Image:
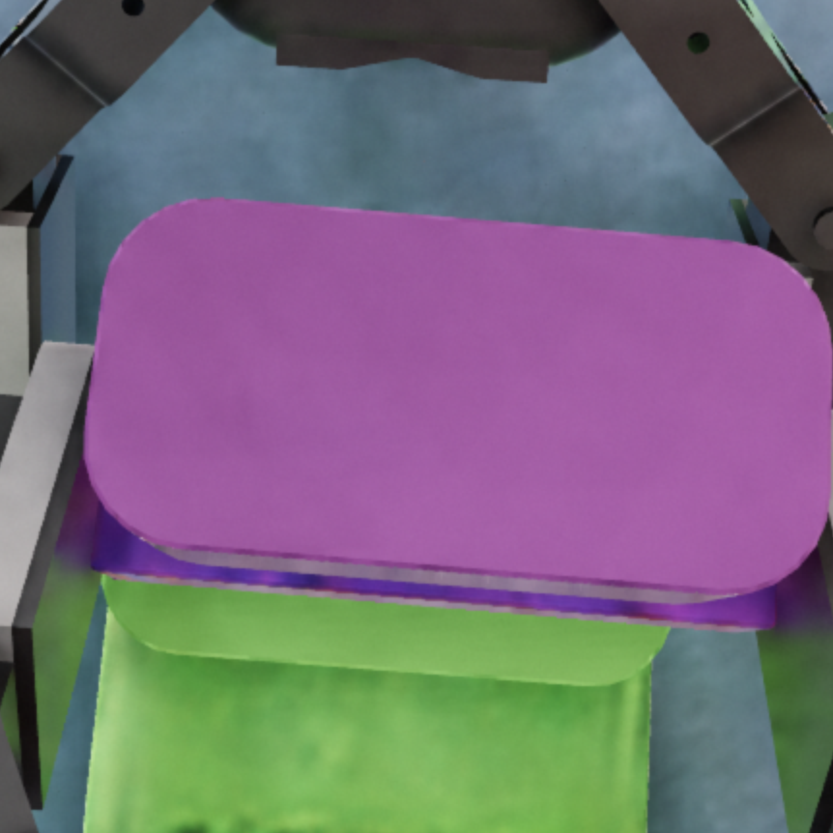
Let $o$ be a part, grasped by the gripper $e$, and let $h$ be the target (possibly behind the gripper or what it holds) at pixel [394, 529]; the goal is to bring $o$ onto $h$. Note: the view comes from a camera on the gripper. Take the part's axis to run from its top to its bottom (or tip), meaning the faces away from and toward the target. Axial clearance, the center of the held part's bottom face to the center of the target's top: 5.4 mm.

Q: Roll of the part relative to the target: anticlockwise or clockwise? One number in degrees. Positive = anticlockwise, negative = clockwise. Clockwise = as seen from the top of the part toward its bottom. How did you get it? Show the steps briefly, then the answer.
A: Across its bottom, its midline runs from (130, 423) to (741, 475)
Matched to the target, that would run from (130, 426) to (742, 473)
So it's rolled about 0°
So: 0

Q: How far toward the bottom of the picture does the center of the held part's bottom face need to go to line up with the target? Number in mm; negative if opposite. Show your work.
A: Bottom at (436, 449), target at (394, 529)
Gap along the axis ≈ 5.4 mm
Pushed straight on, it lands at (433, 455)
Its miss has a component of 74.0 px toward the top of the picture
Scale that way ≈ 9.49 px/mm
Offset = 74.0 / 9.49 = 7.8 mm
So: +7.8

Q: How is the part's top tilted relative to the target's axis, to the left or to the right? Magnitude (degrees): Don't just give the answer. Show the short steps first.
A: Bottom at (436, 449)
30 mm back along its center line: (451, 411)
If it were straight, that would be at (453, 412)
The difference has a component of 1.6 px to the left
At about 11.31 px/mm, that's 1.6 / 11.31 = 0.1 mm
Its top leans asin(0.1 / 30) = 0° that way
So: 0 deg

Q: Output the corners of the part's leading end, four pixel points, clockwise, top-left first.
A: (149, 274), (746, 325), (737, 633), (111, 579)

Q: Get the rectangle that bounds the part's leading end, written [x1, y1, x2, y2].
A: [111, 274, 746, 633]

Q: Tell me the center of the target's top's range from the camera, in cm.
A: 19.3 cm
